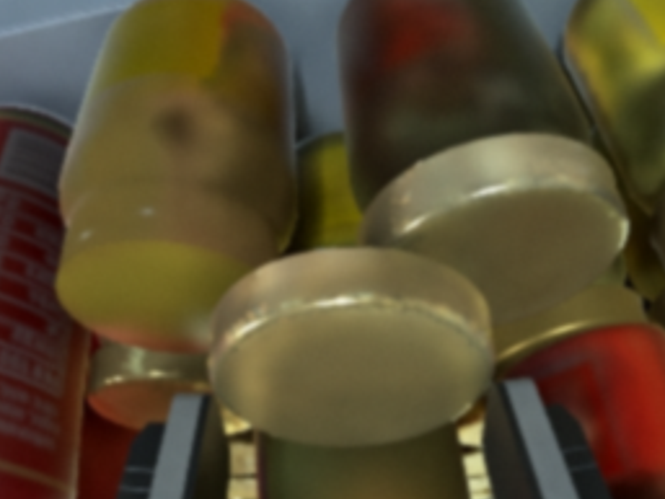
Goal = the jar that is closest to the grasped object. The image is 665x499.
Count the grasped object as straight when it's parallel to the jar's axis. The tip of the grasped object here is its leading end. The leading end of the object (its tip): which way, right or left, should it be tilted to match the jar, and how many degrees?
Left, 4°
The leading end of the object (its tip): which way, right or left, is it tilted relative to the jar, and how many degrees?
Right, 4°
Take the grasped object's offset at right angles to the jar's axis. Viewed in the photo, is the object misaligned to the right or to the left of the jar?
Right
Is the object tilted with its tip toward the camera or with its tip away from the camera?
It's tilted 10° with its tip away from the camera.
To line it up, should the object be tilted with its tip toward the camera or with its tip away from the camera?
Tilt it 10° with its tip toward the camera.
